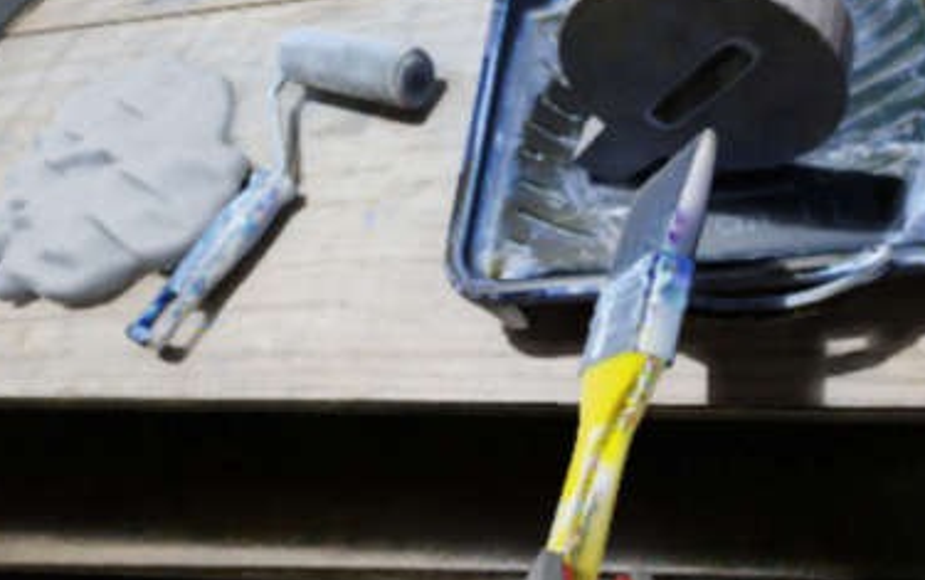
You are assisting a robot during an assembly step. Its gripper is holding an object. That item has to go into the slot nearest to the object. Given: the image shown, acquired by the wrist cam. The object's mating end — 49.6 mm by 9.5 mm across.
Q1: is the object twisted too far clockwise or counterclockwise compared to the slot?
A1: counterclockwise

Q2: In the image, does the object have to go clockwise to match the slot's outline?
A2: Yes.

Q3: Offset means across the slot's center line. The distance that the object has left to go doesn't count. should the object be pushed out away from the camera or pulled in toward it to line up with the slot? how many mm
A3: pulled in toward the camera, 8.6 mm

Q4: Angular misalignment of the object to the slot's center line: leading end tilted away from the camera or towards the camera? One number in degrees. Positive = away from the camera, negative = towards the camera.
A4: 1

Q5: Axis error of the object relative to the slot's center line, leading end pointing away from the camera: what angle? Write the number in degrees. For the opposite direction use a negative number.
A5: 1
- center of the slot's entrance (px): [697, 88]
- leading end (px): [674, 163]
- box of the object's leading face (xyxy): [641, 130, 715, 191]
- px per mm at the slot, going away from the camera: 1.9
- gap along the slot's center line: 24.1 mm
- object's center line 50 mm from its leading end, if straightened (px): [632, 310]
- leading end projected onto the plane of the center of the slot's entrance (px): [692, 103]
